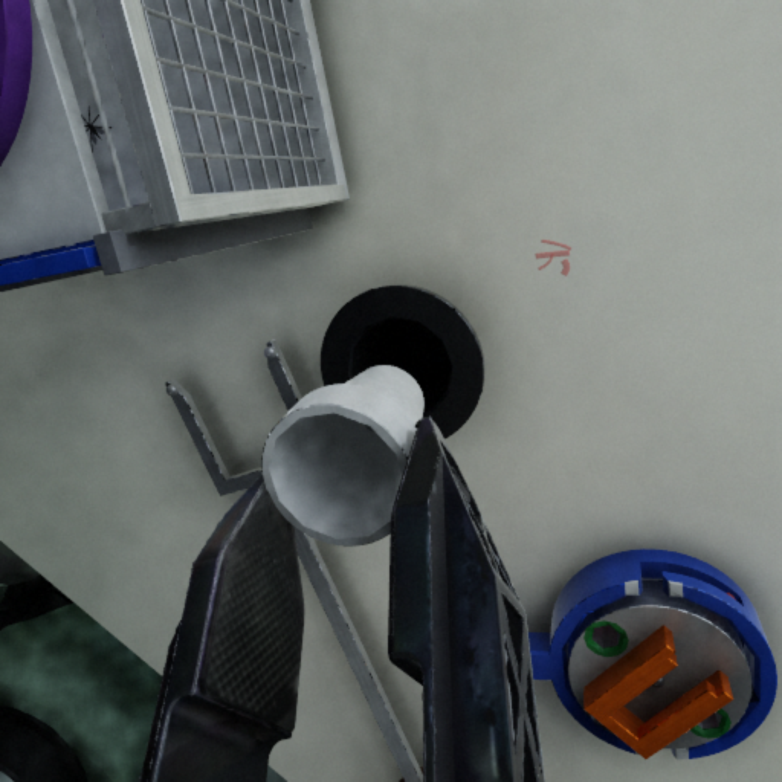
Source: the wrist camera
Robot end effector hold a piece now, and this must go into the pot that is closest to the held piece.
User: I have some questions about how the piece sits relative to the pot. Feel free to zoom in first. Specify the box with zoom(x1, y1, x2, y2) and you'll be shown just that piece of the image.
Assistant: zoom(210, 240, 490, 520)
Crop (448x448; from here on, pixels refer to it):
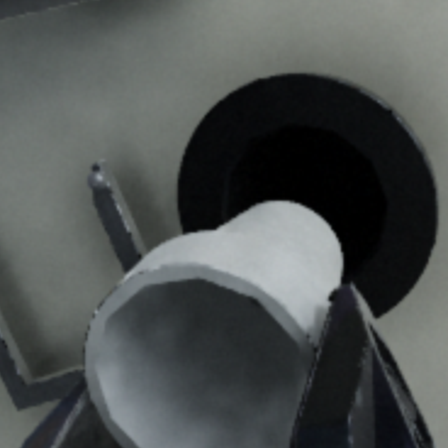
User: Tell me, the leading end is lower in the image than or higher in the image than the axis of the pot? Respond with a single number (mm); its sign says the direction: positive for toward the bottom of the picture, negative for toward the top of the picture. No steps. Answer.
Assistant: 1.9
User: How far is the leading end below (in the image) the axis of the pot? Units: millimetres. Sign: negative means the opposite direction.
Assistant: 1.9
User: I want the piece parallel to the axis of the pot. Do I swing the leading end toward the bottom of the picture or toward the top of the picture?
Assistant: Down
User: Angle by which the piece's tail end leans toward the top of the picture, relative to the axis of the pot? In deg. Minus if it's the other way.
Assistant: -3
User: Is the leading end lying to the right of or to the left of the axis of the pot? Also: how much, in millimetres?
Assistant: Right, 2.6 mm
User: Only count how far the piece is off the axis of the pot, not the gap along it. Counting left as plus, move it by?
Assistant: 2.6 mm
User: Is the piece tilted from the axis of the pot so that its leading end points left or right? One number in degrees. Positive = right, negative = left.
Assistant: -2
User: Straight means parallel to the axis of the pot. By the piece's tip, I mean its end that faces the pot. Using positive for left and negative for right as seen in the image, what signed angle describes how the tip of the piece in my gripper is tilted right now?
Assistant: 2°
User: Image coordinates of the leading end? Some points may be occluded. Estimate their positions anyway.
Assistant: [283, 257]
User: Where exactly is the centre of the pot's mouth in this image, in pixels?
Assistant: [302, 209]
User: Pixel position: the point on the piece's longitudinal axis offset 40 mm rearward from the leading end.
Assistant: [210, 368]
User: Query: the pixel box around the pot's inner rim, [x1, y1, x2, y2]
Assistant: [225, 127, 383, 286]
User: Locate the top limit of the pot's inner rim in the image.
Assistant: [303, 127]
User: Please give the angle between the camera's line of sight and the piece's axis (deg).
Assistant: 26°
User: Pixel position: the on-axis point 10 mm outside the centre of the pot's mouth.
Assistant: [288, 224]
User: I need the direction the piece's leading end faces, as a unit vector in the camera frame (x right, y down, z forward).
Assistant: [0.24, -0.35, 0.91]
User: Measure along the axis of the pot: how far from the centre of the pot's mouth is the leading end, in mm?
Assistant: 22.1 mm
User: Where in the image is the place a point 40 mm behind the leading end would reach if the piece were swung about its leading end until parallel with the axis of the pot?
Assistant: [200, 354]
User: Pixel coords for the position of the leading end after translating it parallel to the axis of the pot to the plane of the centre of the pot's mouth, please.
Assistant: [316, 219]
